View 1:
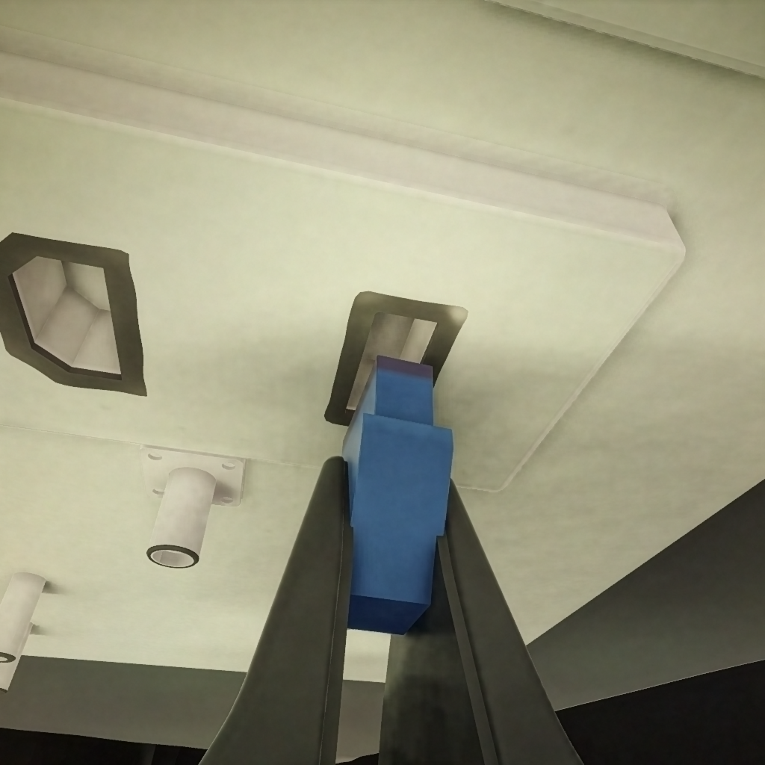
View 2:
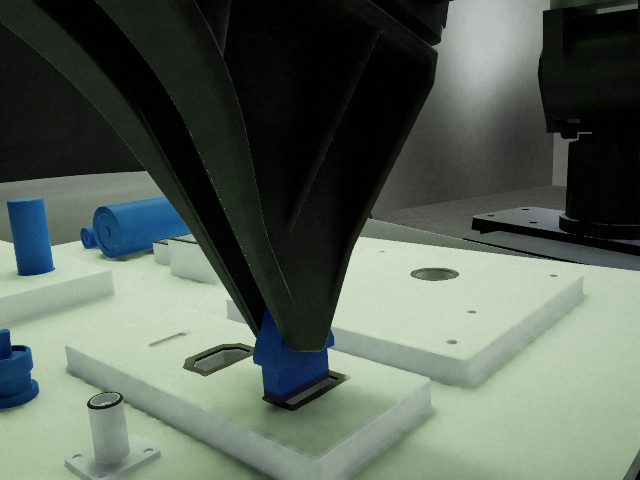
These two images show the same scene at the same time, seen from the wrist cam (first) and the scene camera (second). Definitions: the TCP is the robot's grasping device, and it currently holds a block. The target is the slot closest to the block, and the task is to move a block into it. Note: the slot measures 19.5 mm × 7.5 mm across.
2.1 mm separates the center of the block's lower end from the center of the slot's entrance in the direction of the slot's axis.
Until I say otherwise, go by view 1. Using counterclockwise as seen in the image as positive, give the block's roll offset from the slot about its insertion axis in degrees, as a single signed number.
-2
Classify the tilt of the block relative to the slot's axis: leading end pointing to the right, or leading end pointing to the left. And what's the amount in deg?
1 deg right
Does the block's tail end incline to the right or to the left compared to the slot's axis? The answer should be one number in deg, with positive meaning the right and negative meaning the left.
-1
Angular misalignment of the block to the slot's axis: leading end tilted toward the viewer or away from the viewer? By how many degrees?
0 deg
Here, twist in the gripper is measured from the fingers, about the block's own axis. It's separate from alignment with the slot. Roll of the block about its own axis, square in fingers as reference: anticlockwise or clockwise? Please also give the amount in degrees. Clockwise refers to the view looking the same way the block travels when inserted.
2 deg clockwise
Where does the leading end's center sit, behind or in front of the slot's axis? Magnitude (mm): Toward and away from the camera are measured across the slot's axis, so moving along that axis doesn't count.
4.1 mm behind
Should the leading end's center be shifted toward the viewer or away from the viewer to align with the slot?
toward
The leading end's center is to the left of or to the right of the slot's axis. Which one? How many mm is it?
0.4 mm left
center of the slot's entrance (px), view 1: x=387, y=372
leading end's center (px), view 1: x=383, y=406
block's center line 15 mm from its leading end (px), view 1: x=379, y=515
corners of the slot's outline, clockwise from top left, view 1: x=375, y=310, x=440, y=322, x=397, y=422, x=343, y=414
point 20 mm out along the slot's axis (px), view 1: x=385, y=522
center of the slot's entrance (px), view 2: x=307, y=387
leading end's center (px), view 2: x=297, y=386
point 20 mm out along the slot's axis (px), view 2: x=303, y=318
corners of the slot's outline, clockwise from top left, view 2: x=272, y=397, x=319, y=371, x=339, y=378, x=292, y=405
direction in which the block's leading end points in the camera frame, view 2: [0.07, 0.98, 0.21]
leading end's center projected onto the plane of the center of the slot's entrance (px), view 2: x=298, y=393
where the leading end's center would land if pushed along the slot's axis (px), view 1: x=384, y=393
